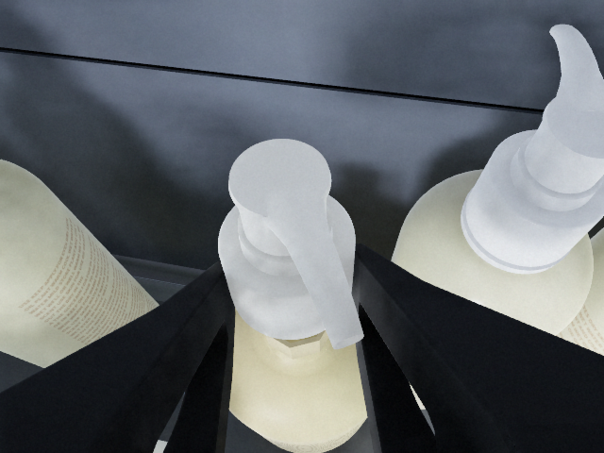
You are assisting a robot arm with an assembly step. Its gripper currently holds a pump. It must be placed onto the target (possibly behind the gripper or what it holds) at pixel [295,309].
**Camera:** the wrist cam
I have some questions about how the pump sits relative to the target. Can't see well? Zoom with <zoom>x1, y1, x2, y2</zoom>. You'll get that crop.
<zoom>130, 160, 420, 450</zoom>
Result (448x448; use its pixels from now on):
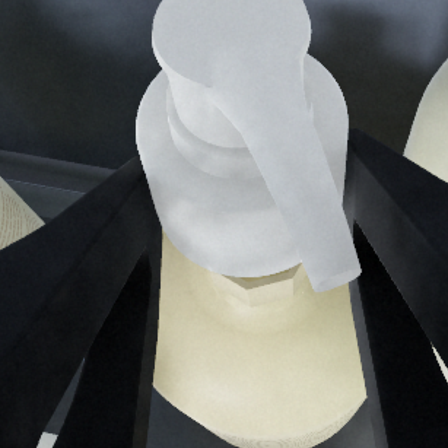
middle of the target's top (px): (256, 230)
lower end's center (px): (249, 187)
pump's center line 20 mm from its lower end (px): (241, 117)
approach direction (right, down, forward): [0.04, 0.46, 0.89]
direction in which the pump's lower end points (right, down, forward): [0.04, 0.56, 0.83]
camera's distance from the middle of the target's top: 15.5 cm
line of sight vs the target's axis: 18°
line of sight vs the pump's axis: 28°
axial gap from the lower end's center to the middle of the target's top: 36.5 mm
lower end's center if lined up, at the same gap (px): (244, 160)
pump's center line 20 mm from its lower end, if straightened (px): (240, 133)
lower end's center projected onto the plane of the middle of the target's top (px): (260, 252)
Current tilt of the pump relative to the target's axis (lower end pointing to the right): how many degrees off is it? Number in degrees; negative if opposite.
-1
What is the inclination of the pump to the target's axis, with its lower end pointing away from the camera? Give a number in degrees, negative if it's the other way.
-7
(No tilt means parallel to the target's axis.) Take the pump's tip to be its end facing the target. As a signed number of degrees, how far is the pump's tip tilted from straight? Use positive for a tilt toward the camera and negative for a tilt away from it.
+7°
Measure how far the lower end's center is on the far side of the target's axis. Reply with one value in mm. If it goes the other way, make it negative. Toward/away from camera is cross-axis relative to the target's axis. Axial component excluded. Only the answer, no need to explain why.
-4.7
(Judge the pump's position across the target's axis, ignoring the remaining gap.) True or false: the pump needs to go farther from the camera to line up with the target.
True
